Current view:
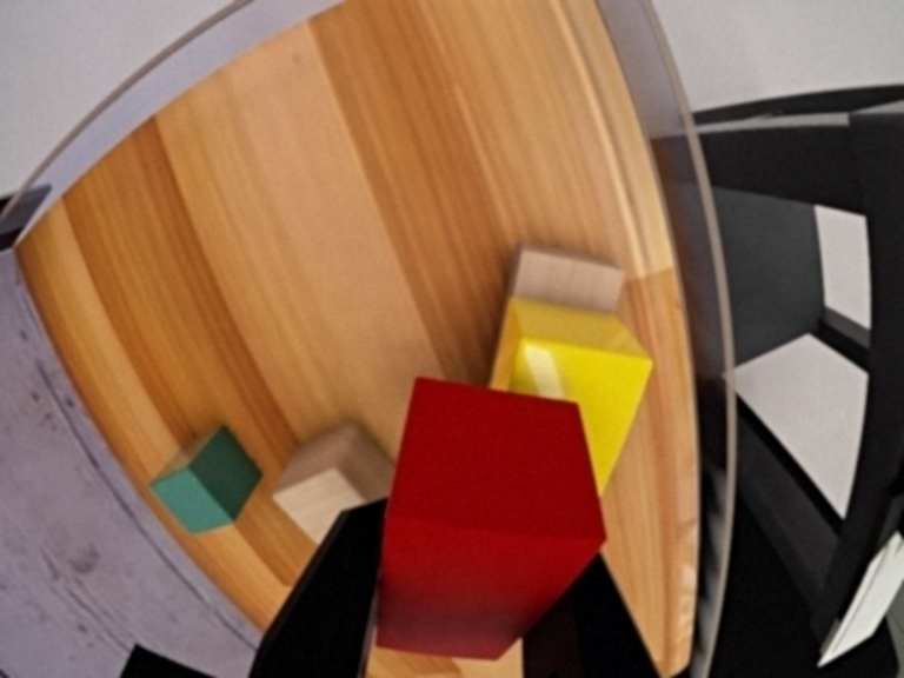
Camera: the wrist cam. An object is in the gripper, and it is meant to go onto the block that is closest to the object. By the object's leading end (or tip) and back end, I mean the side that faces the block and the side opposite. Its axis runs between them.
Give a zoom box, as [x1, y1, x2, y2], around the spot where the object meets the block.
[220, 198, 700, 678]
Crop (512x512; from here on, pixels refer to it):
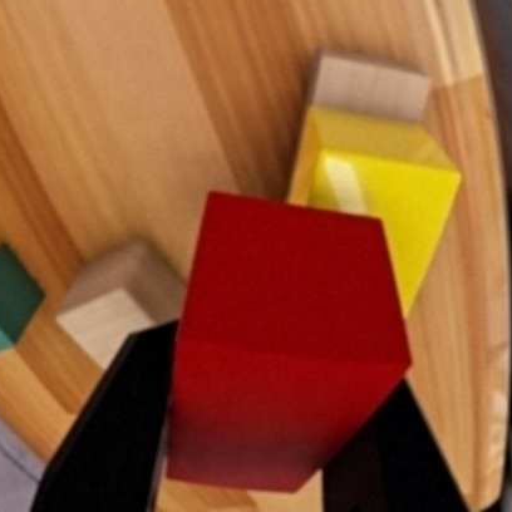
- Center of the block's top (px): [354, 290]
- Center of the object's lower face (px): [263, 315]
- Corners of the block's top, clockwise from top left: [318, 148], [465, 173], [376, 385], [262, 375]
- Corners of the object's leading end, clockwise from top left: [207, 189], [384, 218], [298, 389], [182, 374]
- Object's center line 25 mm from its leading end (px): [257, 427]
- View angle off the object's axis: 53°
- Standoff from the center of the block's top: 7.9 mm
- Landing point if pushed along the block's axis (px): [264, 291]

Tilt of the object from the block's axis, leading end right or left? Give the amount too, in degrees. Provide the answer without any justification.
Right, 2°

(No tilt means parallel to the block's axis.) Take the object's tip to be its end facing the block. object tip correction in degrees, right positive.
-2

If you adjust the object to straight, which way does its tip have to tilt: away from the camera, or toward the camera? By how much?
Away from the camera, 11 degrees

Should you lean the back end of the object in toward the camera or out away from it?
toward

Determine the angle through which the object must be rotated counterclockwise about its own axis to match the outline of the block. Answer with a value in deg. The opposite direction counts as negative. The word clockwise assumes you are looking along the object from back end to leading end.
1

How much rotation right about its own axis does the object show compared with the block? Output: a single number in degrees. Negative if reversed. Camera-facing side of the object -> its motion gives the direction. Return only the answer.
1
